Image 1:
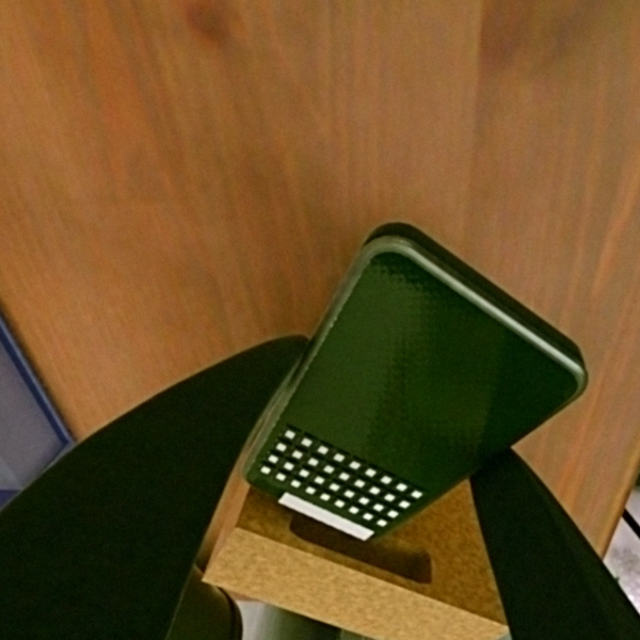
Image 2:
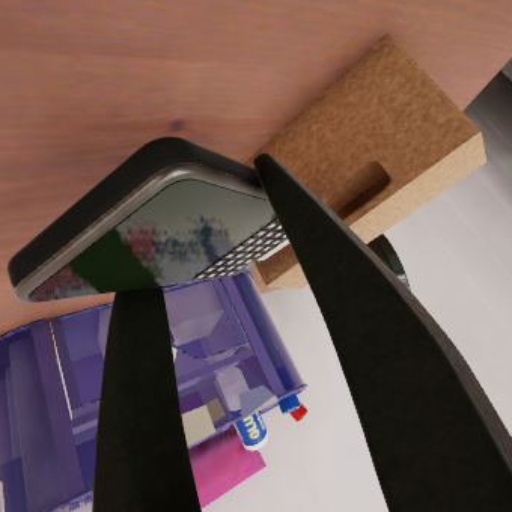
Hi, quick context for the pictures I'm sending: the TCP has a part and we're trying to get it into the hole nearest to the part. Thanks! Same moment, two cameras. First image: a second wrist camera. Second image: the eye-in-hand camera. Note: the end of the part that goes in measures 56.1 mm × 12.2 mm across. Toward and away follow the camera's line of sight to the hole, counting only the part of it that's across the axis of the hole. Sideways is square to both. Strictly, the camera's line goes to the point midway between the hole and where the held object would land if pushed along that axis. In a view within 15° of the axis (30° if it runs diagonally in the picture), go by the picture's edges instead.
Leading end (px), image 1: (313, 502)
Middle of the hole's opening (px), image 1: (364, 543)
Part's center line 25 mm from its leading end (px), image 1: (341, 467)
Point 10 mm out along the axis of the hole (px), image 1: (377, 529)
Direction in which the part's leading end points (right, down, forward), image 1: [-0.45, 0.66, 0.60]
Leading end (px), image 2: (277, 237)
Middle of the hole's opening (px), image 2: (330, 211)
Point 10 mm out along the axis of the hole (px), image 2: (321, 206)
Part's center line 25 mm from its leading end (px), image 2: (249, 235)
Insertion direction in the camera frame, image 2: [0.54, 0.13, 0.83]
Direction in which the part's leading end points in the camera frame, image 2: [0.49, 0.02, 0.87]
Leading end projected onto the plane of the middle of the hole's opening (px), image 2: (286, 239)
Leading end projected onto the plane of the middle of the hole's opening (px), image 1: (303, 515)
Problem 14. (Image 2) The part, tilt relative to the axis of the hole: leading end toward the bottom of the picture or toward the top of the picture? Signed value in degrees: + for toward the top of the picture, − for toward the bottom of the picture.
+5
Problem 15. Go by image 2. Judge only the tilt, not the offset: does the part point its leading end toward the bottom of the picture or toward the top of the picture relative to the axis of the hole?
Up
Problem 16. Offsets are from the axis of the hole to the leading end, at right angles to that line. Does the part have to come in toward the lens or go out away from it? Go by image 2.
in
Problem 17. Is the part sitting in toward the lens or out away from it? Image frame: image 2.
out
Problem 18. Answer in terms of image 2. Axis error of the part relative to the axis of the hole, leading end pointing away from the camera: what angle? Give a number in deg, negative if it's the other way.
+5
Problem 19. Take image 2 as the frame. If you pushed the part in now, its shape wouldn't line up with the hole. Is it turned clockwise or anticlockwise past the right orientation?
It's turned clockwise past it.
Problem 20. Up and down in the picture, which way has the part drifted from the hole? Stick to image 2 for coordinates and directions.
Down
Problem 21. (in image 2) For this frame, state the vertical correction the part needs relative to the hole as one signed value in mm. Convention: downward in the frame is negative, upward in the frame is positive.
+19.3 mm
